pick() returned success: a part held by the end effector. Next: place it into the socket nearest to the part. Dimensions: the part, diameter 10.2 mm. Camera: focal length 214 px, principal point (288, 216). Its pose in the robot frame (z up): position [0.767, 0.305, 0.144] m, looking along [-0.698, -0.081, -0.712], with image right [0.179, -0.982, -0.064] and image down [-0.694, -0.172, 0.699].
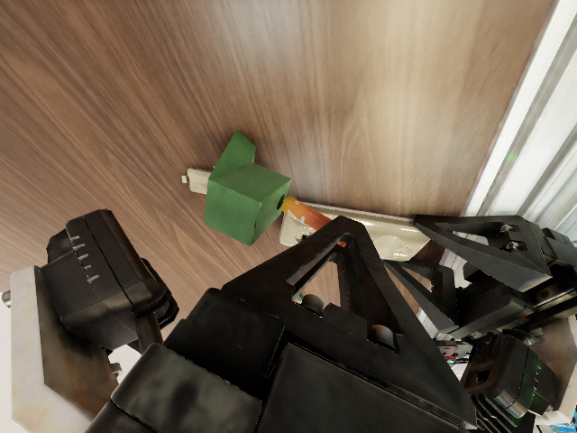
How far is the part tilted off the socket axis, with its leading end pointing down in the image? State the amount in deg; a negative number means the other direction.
-6
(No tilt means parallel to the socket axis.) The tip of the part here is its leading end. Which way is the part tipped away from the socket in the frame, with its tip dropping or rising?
rising
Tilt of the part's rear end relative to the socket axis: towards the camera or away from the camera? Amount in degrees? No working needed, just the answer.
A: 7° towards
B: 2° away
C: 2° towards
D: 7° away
A
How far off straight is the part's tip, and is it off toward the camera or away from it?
7°, away from the camera
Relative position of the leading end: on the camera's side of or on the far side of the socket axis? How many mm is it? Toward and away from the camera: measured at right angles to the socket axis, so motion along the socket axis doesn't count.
Hard to tell from this view: somewhere between 10.0 mm to the camera's side and 2.0 mm to the far side. A closer look or another angle would help.
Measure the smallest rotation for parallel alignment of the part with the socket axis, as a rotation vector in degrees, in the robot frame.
[9, 0, 0]
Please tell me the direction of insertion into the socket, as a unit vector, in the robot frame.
[0.00, 0.94, -0.35]
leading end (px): (285, 202)
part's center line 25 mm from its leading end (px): (320, 223)
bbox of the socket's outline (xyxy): [276, 194, 284, 210]
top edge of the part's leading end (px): (289, 195)
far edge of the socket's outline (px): (282, 202)
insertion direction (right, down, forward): [-0.90, -0.41, 0.17]
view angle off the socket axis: 77°
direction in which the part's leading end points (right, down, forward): [-0.82, -0.49, 0.29]
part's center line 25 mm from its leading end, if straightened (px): (323, 219)
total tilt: 9°
